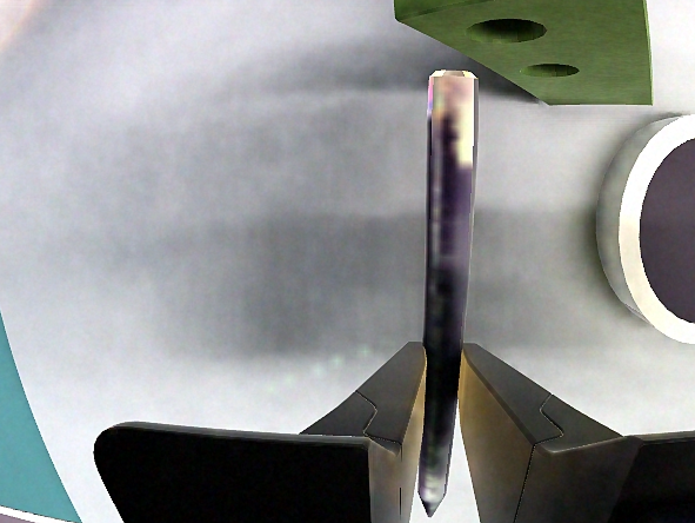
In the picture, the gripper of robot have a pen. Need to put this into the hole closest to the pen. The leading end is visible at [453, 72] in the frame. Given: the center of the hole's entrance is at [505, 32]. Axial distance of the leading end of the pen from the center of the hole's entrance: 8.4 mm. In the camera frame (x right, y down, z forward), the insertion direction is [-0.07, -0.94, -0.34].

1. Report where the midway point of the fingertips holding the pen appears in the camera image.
[436, 362]
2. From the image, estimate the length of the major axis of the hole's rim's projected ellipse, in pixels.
82 px
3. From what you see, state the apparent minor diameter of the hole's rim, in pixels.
24 px
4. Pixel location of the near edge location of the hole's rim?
[507, 18]
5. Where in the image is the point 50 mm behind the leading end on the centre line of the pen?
[445, 306]
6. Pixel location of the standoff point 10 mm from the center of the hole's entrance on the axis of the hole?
[510, 78]
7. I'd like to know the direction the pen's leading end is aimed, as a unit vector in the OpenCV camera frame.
[0.00, -0.88, -0.47]
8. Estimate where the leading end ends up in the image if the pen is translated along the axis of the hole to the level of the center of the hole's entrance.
[450, 33]
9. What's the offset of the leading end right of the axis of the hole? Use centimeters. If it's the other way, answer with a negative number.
-1.08
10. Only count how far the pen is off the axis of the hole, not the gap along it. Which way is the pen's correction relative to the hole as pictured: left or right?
Right
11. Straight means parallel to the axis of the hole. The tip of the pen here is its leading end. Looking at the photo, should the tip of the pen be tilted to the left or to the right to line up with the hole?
To the left.
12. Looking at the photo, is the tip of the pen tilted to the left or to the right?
To the right.
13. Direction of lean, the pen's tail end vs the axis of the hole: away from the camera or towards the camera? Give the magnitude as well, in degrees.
away, 7°
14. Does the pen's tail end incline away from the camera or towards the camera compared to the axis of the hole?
away
